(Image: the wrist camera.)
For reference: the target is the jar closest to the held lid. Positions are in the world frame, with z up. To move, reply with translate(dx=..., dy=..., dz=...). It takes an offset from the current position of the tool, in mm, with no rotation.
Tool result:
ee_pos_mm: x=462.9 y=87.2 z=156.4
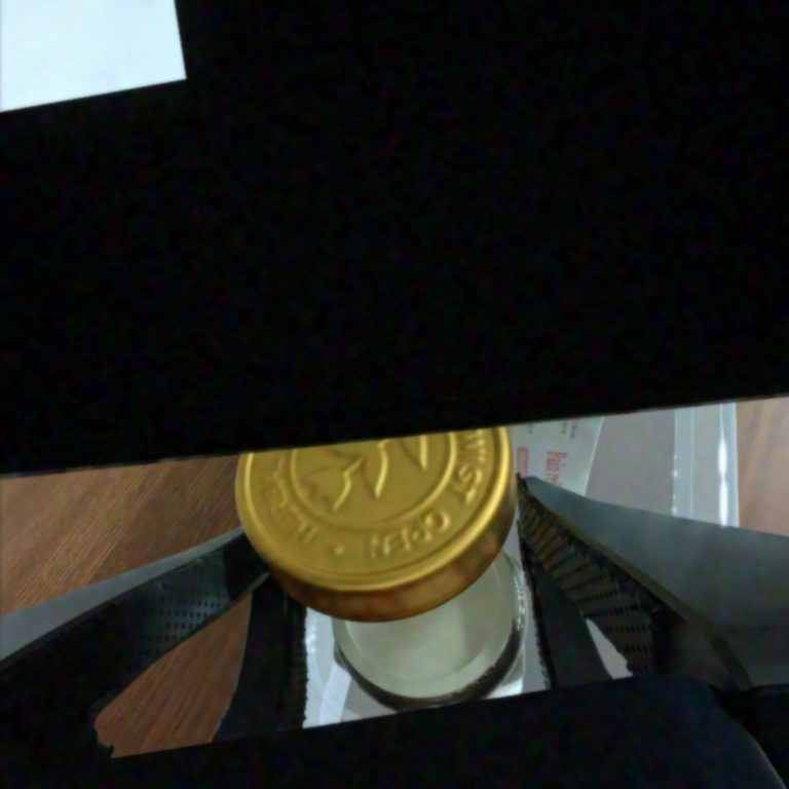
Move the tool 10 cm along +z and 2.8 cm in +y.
translate(dx=0.0, dy=28.0, dz=100.0)
